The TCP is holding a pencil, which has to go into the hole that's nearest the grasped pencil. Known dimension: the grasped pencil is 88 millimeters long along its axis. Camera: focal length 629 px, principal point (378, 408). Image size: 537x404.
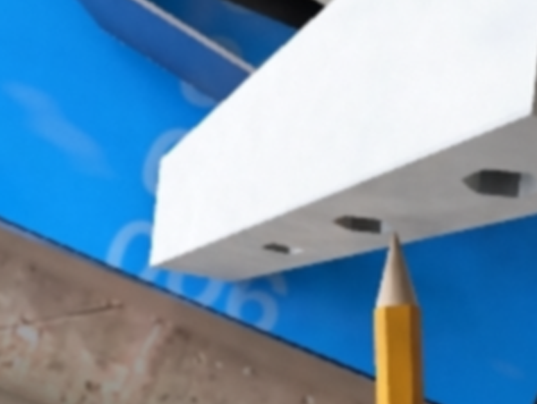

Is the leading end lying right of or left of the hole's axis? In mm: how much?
5.3 mm right

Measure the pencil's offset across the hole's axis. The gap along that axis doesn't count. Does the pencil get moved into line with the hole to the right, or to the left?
left

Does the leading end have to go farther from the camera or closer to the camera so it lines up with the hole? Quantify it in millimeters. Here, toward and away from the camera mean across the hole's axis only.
3.5 mm farther

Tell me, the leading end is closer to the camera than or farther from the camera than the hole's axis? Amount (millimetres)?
3.5 mm closer

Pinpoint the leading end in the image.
(394, 233)

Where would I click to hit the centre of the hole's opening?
(363, 225)

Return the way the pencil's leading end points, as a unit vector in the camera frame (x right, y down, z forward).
[-0.03, -1.00, -0.03]

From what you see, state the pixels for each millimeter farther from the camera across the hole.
1.6

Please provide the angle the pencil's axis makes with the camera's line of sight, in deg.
76

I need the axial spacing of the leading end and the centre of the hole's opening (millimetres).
1.5

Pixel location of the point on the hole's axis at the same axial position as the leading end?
(362, 234)

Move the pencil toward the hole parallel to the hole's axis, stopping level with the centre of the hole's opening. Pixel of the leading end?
(396, 223)

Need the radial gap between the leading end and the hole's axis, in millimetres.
6.3
